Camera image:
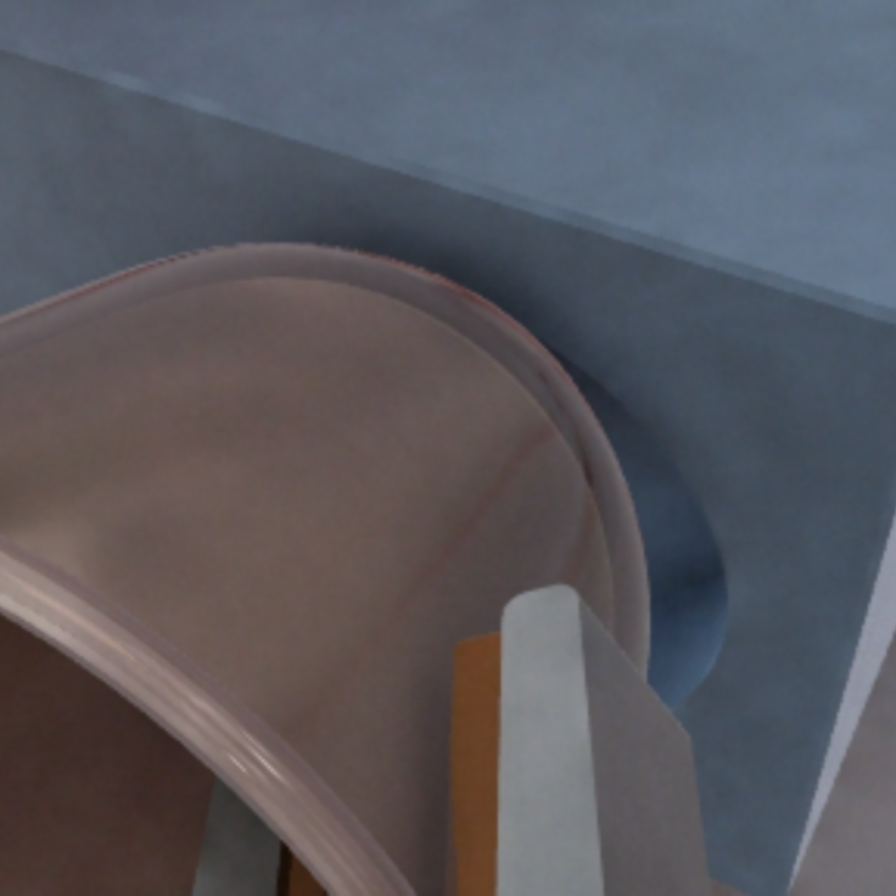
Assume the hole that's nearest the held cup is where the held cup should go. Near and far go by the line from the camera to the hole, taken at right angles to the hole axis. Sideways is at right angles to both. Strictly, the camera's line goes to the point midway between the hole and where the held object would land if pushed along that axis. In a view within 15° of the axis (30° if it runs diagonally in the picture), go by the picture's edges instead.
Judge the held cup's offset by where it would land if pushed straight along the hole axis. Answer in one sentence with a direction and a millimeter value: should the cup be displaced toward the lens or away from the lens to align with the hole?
It should be displaced 12.4 mm away from the lens.
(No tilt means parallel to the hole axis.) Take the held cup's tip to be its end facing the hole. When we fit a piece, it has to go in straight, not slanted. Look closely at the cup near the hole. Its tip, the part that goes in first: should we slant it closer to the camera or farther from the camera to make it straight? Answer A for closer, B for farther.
A
